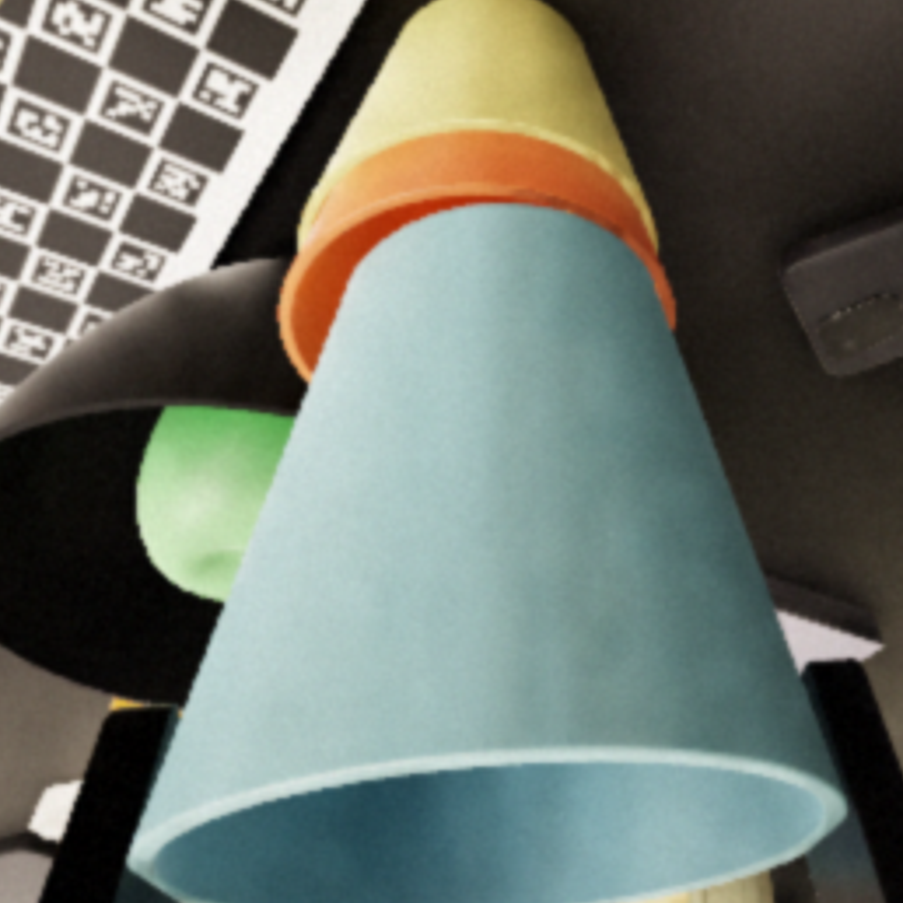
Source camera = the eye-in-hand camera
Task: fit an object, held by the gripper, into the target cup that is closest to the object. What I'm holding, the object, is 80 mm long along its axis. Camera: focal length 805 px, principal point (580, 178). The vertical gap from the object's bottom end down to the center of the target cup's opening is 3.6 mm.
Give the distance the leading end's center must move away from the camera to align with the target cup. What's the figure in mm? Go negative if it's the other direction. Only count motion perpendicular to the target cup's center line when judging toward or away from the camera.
11.3

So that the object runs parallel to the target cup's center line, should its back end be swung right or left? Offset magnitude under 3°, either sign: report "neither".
neither

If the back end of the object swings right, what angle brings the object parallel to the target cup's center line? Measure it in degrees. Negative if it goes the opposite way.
-1

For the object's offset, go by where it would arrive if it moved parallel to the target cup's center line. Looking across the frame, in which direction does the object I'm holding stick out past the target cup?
To the right.

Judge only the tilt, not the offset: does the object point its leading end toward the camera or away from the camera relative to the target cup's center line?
Toward

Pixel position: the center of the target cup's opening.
(481, 336)

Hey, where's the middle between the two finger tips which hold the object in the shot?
(499, 638)

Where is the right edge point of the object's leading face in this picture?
(653, 312)

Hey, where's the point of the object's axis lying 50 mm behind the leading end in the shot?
(503, 584)

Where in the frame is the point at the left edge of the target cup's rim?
(292, 333)

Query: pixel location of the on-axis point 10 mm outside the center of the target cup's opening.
(479, 376)

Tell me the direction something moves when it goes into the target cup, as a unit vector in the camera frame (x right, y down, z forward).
[-0.06, -0.62, 0.78]

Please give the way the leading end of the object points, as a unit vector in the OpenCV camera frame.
[-0.07, -0.65, 0.76]

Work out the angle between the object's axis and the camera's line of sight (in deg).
50°

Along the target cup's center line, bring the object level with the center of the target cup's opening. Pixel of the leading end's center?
(503, 297)

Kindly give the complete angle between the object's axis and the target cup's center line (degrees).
2°
